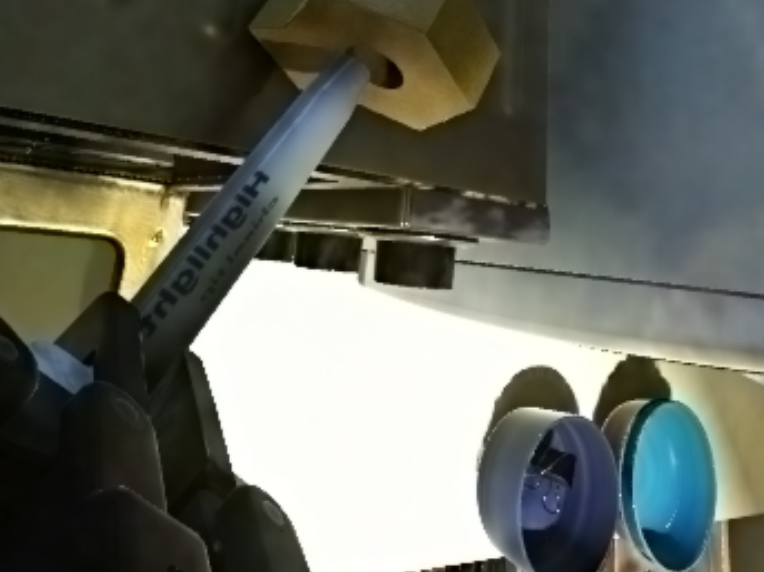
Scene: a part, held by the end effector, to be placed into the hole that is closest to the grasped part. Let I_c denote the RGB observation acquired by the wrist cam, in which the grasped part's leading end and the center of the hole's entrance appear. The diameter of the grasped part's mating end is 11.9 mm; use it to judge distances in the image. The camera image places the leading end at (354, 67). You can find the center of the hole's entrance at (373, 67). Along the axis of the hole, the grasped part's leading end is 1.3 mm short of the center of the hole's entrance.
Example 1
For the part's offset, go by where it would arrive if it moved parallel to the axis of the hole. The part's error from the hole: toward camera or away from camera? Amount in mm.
Away from camera, 2.3 mm.
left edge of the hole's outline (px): (344, 50)
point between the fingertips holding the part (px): (116, 370)
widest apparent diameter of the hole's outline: 67 px
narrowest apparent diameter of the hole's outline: 31 px
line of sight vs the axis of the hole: 62°
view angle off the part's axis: 63°
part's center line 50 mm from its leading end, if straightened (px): (239, 254)
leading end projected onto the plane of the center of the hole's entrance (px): (357, 63)
